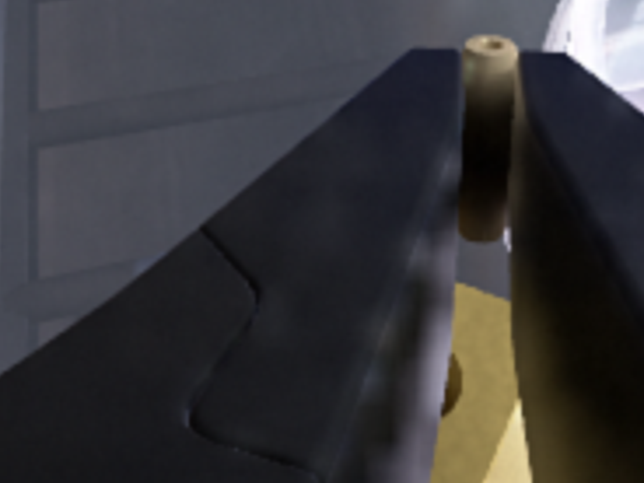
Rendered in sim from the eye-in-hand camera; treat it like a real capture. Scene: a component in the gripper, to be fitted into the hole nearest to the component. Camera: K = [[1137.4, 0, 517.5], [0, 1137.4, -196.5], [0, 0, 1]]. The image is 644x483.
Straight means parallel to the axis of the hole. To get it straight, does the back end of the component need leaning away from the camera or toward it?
Toward the camera
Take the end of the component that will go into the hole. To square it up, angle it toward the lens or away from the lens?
Away from the lens
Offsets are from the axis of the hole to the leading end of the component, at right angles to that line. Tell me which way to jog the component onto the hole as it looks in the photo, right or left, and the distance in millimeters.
Left, 5.1 millimeters
